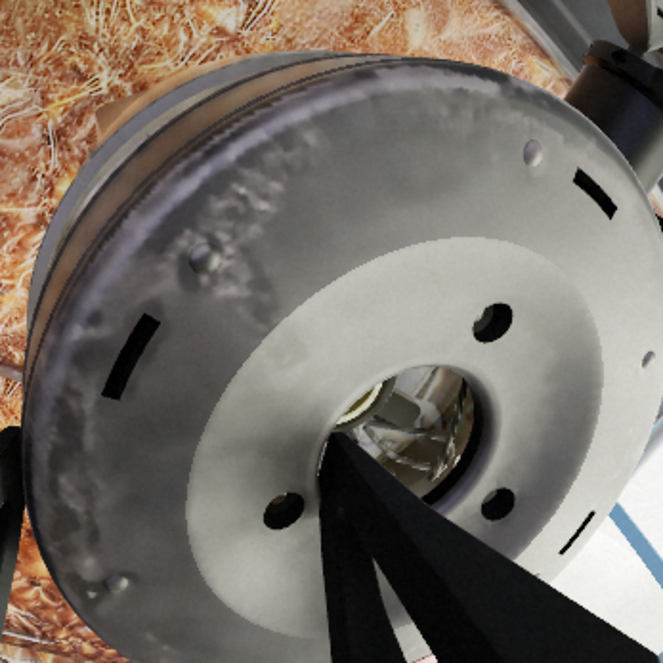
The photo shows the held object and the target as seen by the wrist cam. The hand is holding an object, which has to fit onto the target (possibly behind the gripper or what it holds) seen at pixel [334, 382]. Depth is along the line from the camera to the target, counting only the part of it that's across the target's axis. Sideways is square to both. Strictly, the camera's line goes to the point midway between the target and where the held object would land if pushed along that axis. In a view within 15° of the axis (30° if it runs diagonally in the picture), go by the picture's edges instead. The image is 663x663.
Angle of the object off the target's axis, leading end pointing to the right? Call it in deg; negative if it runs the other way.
-6
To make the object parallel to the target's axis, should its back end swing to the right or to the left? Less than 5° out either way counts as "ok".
Left
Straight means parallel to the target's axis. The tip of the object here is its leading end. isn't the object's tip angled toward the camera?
no
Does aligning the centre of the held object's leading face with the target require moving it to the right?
No
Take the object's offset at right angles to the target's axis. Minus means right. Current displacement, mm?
-4.1 mm
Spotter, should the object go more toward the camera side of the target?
Yes
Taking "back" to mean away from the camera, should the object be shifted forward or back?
forward
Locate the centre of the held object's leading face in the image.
(365, 403)
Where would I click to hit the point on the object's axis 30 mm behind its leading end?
(425, 476)
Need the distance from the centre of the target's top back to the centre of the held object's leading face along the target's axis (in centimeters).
0.92 cm
